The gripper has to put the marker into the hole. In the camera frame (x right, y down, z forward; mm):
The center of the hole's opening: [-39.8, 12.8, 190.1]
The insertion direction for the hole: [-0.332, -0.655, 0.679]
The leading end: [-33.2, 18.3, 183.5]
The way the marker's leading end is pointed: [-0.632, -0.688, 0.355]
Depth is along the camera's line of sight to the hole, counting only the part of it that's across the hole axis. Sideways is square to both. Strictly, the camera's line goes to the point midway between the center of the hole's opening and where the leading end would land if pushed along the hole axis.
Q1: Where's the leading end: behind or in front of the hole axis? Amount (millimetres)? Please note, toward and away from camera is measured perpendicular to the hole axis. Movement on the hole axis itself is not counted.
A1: In front, 0.5 mm
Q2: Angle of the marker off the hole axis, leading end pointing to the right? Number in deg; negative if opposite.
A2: -20
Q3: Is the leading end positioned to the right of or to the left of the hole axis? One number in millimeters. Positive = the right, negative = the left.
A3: 3.5
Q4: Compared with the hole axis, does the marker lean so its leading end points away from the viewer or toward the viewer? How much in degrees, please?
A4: Toward, 16 degrees
